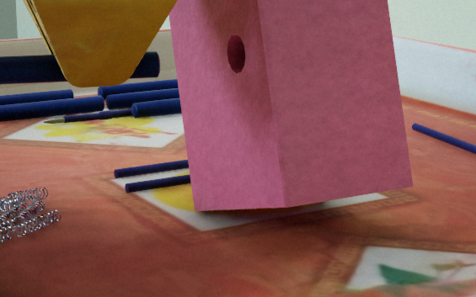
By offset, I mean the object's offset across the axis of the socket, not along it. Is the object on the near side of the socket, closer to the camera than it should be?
No
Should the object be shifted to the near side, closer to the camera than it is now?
Yes
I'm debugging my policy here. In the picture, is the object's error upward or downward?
Downward
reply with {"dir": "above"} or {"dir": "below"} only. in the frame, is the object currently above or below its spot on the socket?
{"dir": "below"}
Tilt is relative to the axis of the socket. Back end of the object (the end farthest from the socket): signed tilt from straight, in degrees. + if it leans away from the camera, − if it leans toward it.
12°
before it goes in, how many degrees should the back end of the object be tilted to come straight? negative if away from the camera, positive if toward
+12°
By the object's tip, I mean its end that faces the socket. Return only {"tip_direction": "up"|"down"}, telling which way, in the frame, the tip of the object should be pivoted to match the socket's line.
{"tip_direction": "up"}
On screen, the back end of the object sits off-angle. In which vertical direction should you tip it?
Down
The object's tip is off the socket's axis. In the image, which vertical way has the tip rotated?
Down
